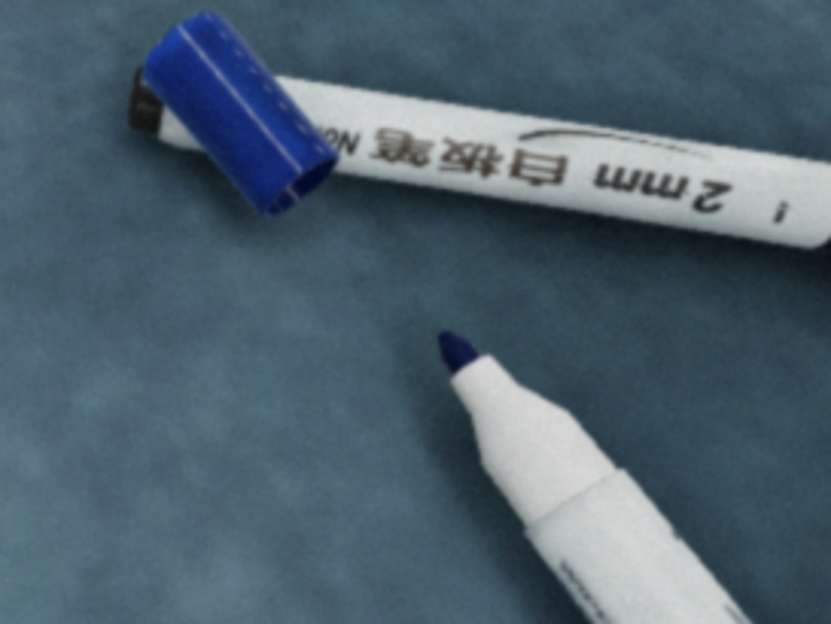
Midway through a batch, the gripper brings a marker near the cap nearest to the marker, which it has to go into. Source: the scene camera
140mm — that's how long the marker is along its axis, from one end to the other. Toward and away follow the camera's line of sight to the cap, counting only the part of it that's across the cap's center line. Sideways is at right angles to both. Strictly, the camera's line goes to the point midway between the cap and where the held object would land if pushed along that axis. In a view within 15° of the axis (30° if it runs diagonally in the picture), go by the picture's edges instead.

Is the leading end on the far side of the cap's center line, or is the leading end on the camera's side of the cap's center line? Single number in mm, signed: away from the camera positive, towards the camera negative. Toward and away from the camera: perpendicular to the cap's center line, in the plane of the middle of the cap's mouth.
-2.7
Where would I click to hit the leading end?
(442, 333)
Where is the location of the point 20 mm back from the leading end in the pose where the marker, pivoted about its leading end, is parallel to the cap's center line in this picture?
(546, 454)
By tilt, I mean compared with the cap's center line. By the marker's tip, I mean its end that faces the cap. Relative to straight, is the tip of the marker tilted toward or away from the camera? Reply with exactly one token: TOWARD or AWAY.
AWAY
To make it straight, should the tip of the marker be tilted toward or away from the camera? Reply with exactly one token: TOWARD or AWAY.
TOWARD
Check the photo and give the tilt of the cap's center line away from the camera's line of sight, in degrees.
78
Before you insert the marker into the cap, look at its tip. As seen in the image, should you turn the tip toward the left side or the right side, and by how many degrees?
The left side, 3 degrees
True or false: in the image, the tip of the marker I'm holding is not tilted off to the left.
True
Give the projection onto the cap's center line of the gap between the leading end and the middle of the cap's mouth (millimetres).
29.0
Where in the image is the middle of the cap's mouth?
(301, 187)
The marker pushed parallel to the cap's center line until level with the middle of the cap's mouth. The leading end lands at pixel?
(308, 177)
